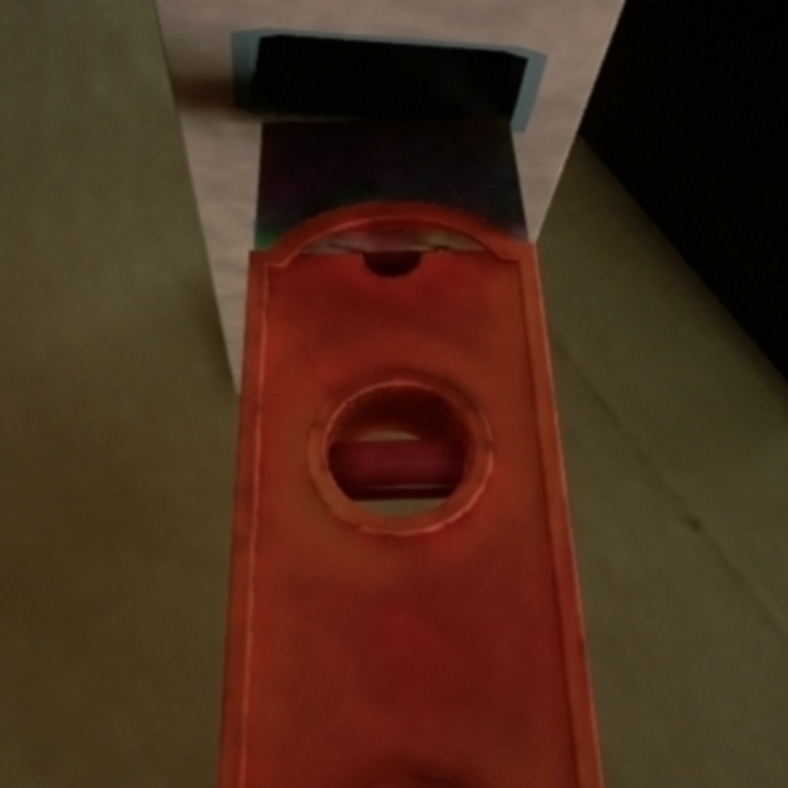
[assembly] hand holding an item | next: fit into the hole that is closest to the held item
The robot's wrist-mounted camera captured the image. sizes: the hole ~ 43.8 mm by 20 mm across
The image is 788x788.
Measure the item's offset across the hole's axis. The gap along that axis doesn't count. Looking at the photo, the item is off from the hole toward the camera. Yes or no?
No
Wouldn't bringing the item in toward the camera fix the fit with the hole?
Yes
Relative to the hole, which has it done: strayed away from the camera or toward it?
away
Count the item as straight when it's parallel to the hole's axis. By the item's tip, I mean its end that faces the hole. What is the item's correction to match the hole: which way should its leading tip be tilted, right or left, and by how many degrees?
Right, 4.5 degrees
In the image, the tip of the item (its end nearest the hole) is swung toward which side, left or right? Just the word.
left
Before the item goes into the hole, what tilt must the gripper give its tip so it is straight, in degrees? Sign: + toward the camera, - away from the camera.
+9.5°
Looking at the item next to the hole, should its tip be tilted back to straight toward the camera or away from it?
Its tip should be tilted back toward the camera.
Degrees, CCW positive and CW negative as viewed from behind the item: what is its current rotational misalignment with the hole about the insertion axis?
1.8°
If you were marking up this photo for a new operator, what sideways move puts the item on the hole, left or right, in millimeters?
Left, 0.6 mm
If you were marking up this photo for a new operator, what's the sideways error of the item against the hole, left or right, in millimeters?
Right, 0.6 mm
